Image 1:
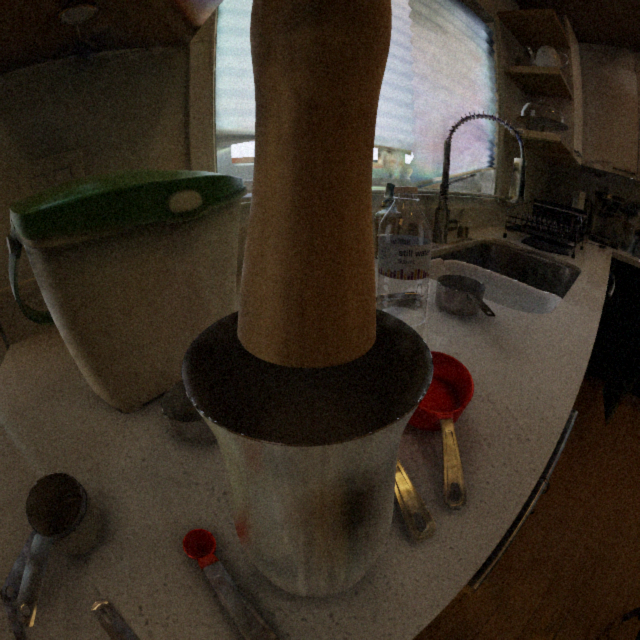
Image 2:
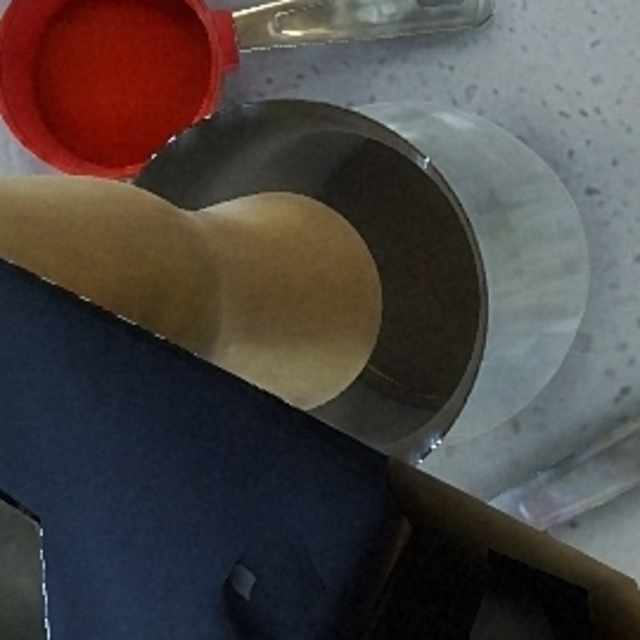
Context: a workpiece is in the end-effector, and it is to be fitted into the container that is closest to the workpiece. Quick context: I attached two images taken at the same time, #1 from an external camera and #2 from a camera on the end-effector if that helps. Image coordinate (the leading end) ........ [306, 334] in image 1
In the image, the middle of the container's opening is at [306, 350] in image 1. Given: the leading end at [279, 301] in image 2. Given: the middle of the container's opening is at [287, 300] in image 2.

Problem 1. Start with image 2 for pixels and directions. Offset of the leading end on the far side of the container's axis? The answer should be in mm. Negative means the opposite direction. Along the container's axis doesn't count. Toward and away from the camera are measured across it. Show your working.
Image 2: leading end at [279, 301], container at [287, 300]
Image 1: leading end at [306, 334], container at [306, 350]
Let g be the gap along the axis, d the offset away from image 2's camera, and s the offset downward in image 2
s ≈ -0.2 mm
In image 2 it looks 1.7 mm out along the axis: 0.28 g + 0.96 d = 1.7
In image 1 it looks 4.9 mm out along the axis: 0.84 g + 0.51 d - 0.18 s = 4.9
Solving: g = 5.7 mm, d = 0.1 mm
So: 0.1
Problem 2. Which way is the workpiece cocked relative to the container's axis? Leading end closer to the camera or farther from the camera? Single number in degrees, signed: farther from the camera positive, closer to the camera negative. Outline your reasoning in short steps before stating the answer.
If it were straight, the workpiece would be seen about 16° from end-on
It's seen about 19° from end-on
Its back end leans 19 - 16 = 3° farther from the camera, so its leading end points closer to the camera
So: -3
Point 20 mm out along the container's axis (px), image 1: [305, 291]
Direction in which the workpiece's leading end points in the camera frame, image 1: [-0.04, 0.91, 0.41]
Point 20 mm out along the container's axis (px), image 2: [259, 307]
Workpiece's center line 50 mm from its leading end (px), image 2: [186, 304]
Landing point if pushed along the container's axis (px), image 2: [287, 300]
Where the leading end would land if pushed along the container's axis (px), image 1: [307, 349]
